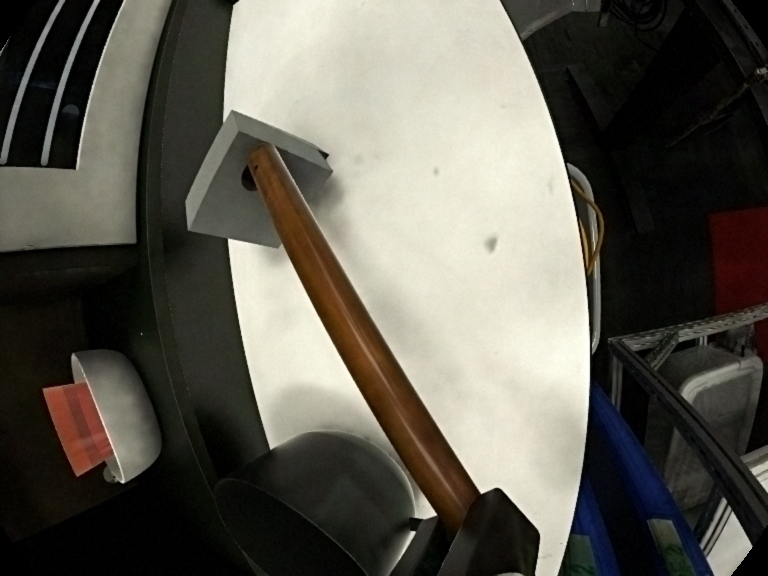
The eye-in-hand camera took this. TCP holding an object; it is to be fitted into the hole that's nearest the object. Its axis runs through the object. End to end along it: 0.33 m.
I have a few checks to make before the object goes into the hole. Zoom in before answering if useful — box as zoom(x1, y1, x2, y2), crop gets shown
zoom(190, 100, 350, 260)
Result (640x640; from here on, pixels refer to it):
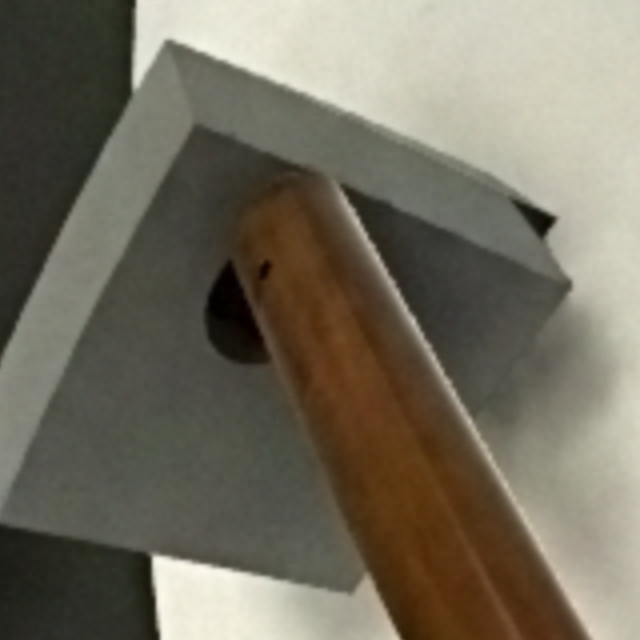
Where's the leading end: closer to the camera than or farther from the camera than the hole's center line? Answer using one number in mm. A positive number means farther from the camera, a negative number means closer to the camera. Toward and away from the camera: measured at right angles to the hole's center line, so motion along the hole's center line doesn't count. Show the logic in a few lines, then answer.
Leading end at [283, 221], hole at [276, 296]
Gap along the axis ≈ 1.4 mm
Pushed straight in, it lands at [281, 216]
Its miss has a component of 70.1 px closer to the camera
Scale that way ≈ 6.61 px/mm
Offset = 70.1 / 6.61 = 10.6 mm
So: -10.6
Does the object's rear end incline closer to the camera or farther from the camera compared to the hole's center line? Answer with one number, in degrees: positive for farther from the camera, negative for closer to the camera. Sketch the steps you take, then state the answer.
If it were straight, the object would be seen about 31° from end-on
It's seen about 31° from end-on
Its rear end leans 31 - 31 = 0°
So: 0
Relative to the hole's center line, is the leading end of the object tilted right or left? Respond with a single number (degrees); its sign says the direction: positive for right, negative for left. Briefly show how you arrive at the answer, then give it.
Leading end at [283, 221]
50 mm back along its center line: [408, 471]
If it were straight, that would be at [399, 476]
The difference has a component of 10.2 px right
At about 10.89 px/mm, that's 10.2 / 10.89 = 0.9 mm
Its rear end leans asin(0.9 / 50) = 1° that way, so its leading end points left
So: -1
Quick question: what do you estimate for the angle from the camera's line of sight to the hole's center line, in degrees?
34
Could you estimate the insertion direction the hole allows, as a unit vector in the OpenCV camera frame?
[-0.48, -0.75, 0.45]
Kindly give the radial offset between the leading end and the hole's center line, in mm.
11.5
